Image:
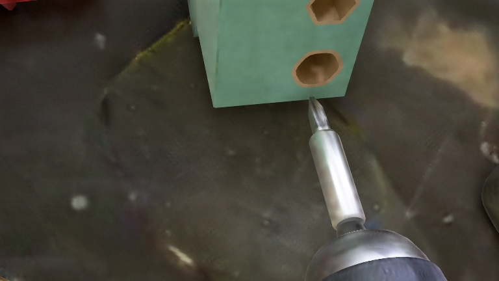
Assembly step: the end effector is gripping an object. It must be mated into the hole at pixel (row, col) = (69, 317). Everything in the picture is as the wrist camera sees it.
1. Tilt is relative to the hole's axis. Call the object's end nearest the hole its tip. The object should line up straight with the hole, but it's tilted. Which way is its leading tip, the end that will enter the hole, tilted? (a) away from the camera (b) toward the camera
a
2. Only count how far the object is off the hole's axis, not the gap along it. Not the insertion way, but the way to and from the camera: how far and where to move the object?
9 mm closer to the camera
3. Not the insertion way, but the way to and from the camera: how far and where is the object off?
9 mm too far from the camera
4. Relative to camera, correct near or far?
Near
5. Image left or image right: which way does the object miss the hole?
Image left
